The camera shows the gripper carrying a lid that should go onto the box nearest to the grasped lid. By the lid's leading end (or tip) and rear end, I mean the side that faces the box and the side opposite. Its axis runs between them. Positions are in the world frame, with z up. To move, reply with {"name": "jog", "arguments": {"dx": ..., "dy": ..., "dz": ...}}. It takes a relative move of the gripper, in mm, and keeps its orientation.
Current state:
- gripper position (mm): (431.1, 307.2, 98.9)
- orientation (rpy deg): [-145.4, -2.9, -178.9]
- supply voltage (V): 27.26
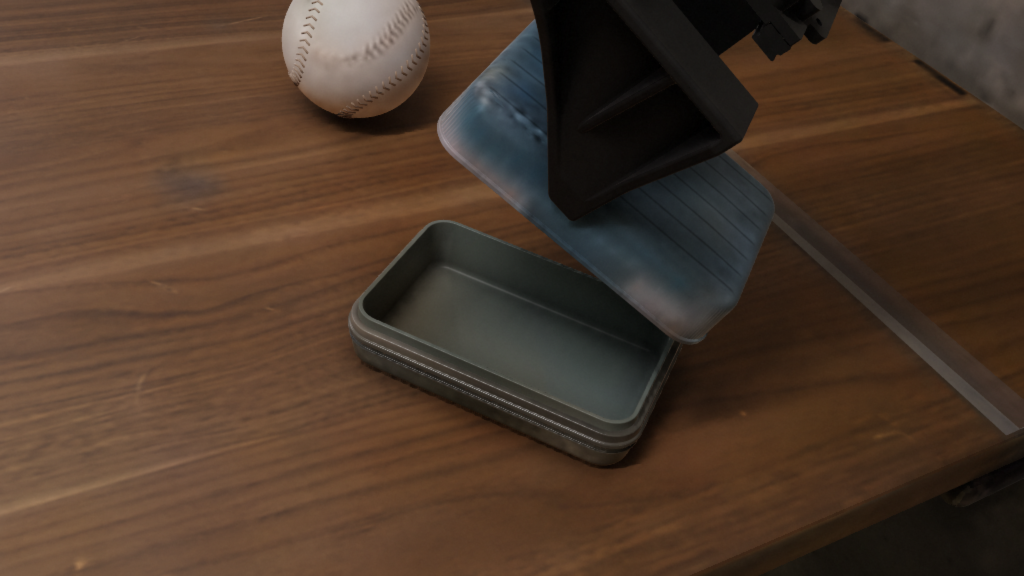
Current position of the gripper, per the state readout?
(431.1, 307.2, 98.9)
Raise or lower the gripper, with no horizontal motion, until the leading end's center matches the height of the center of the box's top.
{"name": "jog", "arguments": {"dx": 0.0, "dy": 0.0, "dz": -56.9}}
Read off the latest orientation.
[-145.4, -2.9, -178.9]
